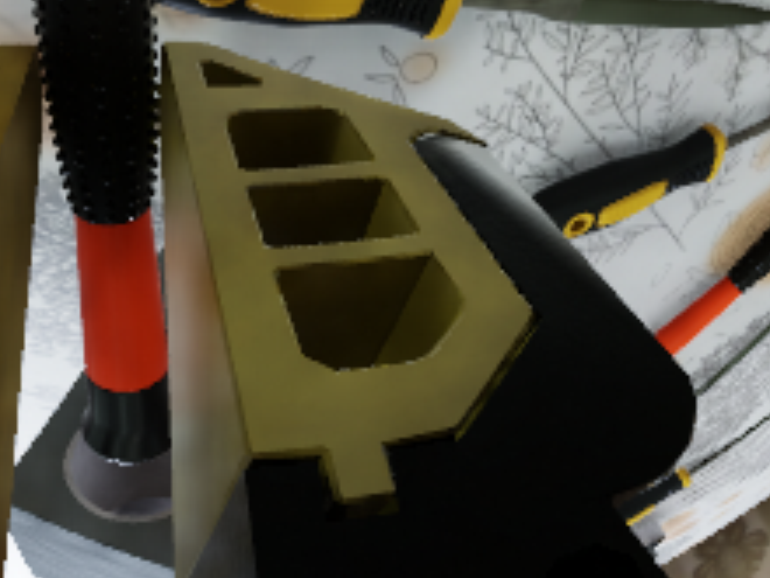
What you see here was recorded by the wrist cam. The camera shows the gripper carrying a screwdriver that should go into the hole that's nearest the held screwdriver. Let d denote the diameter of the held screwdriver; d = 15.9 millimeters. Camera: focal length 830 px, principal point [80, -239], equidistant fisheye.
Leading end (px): [133, 430]
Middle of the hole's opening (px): [138, 461]
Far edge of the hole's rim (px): [129, 410]
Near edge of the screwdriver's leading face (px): [139, 467]
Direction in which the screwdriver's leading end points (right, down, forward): [0.09, 0.99, 0.09]
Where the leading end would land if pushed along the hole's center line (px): [136, 451]
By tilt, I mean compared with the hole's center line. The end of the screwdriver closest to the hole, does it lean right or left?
It leans left.
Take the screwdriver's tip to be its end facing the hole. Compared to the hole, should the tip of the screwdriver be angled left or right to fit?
Right.
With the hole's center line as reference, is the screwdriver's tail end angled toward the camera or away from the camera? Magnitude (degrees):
Away, 9°
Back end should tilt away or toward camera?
toward
